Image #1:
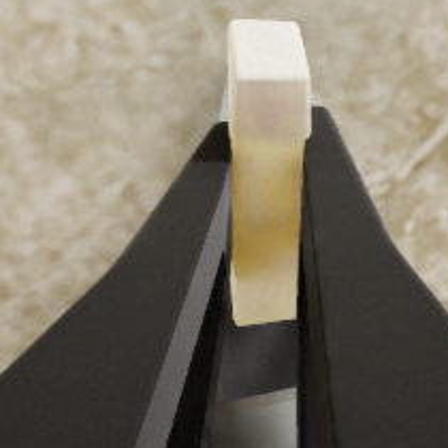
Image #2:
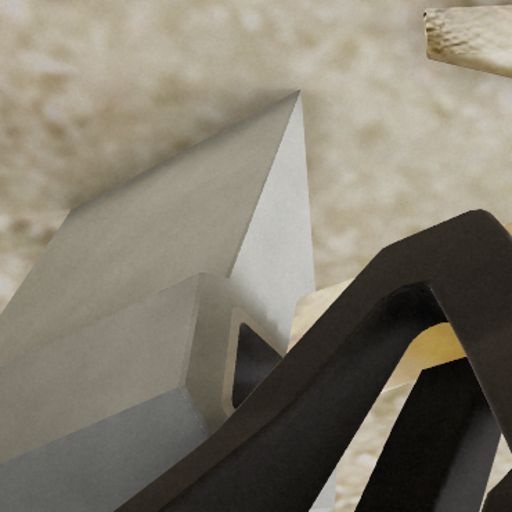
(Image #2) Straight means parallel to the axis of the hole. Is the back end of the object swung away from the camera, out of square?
No
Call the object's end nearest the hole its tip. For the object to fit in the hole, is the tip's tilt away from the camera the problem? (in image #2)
Yes
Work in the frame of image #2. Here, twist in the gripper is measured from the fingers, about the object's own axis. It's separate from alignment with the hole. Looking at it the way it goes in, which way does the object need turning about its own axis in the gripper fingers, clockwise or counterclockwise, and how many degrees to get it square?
9° clockwise
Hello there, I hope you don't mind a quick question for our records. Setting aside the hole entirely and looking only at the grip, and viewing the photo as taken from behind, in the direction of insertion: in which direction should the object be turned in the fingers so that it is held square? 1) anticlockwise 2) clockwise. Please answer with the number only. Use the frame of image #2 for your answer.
2
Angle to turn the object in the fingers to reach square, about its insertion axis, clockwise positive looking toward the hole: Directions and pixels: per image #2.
+9°
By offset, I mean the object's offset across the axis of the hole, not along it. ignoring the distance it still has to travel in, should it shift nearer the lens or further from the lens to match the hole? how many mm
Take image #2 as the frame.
nearer the lens, 3.4 mm
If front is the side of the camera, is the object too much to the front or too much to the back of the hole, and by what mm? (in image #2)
Too much to the back, 3.4 mm.
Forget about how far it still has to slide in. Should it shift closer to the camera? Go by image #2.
Yes
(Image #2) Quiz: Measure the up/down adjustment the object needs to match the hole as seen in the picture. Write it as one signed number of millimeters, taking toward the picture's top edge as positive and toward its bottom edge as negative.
-2.2 mm
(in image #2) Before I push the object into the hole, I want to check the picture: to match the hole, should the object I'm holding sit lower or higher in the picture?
lower
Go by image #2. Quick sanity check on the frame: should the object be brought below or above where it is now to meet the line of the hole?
Below
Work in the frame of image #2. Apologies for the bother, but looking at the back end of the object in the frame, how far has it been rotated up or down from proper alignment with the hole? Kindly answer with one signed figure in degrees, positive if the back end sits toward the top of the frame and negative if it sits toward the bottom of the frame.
-3°
